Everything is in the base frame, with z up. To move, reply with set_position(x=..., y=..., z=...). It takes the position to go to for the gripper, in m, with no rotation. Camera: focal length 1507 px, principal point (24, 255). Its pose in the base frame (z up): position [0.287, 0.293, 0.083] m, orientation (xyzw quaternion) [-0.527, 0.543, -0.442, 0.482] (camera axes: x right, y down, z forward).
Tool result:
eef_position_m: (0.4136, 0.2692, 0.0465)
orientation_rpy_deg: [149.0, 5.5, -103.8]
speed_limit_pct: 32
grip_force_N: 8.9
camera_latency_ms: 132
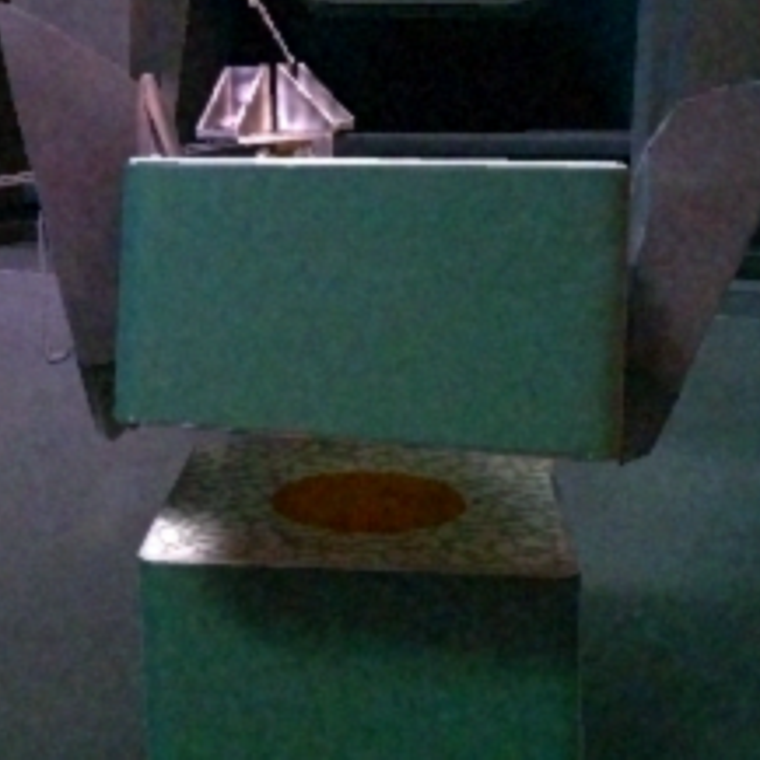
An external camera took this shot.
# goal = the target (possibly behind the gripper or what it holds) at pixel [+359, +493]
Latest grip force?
8.9 N
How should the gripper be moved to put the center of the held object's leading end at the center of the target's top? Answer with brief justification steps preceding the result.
Now at (0.4136, 0.2692, 0.0465)
Move by (0.0123, -0.0022, -0.0099)
x: 0.4136 + 0.0123 = 0.4259
y: 0.2692 - 0.0022 = 0.2670
z: 0.0465 - 0.0099 = 0.0366
Answer: set_position(x=0.4259, y=0.2670, z=0.0366)
